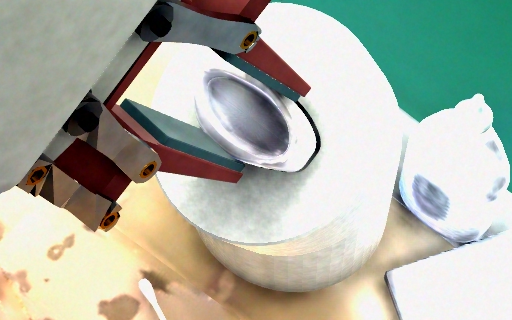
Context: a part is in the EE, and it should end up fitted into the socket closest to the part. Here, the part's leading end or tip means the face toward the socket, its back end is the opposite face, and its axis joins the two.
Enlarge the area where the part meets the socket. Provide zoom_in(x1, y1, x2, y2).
zoom_in(180, 0, 420, 240)
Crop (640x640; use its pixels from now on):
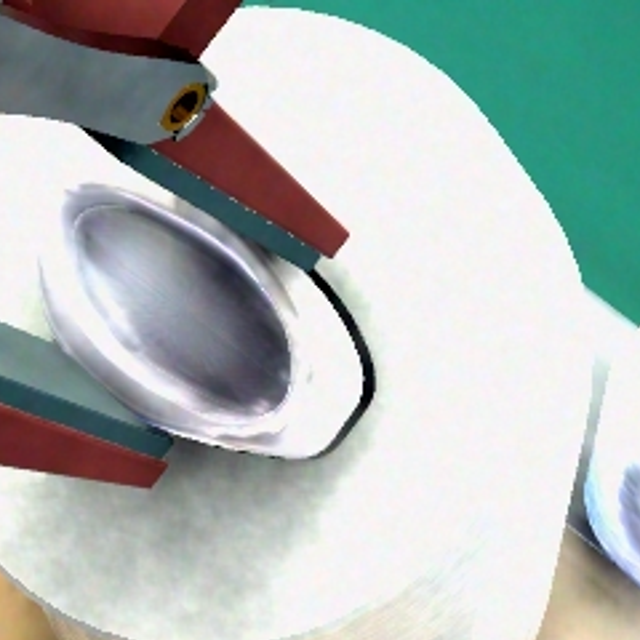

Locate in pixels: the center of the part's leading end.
(211, 324)

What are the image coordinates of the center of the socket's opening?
(217, 322)

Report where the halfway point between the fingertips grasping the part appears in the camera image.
(187, 311)

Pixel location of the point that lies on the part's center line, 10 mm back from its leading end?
(181, 308)

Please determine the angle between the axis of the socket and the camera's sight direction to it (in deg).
23

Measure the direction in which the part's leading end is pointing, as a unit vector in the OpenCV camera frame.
[0.39, 0.16, 0.90]

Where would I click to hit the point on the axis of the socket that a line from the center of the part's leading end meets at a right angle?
(203, 312)

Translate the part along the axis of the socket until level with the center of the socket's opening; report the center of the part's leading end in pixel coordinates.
(225, 334)

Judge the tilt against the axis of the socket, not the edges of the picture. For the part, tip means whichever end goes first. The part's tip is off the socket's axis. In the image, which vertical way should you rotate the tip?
Down

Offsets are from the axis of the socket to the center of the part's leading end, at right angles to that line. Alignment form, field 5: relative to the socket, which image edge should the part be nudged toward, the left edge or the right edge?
Left edge

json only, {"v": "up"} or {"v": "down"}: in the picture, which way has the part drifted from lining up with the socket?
{"v": "down"}

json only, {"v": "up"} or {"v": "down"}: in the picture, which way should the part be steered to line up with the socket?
{"v": "up"}

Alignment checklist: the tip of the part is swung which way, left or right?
right

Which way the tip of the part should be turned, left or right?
It should be turned to the left.
